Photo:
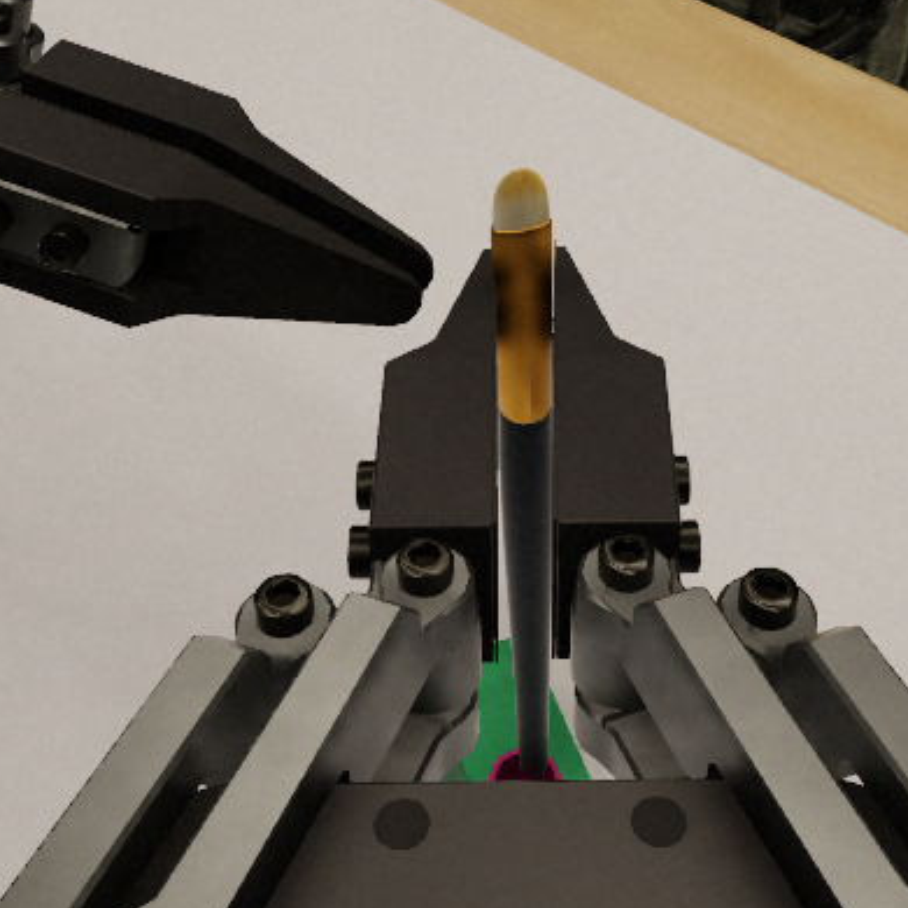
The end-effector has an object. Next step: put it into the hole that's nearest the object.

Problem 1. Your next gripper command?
Tilt the object's tail end 5 degrees to the far side, pivoting on its bottom. Shift the object 2.5 mm to the near side. Then slide it straight in.
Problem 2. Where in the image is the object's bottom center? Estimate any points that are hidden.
(533, 765)
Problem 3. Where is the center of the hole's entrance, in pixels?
(525, 781)
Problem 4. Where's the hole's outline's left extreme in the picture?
(494, 780)
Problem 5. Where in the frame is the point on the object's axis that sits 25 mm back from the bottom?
(532, 699)
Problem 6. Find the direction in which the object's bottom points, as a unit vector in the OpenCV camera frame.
[0.02, 0.74, 0.67]
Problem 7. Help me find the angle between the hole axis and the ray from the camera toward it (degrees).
30
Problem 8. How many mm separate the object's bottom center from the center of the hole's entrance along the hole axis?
1.1 mm
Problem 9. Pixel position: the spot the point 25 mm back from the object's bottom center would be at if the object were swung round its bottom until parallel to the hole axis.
(533, 688)
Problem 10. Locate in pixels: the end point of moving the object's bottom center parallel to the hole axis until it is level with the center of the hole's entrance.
(533, 768)
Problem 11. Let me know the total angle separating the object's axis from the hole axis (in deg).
5
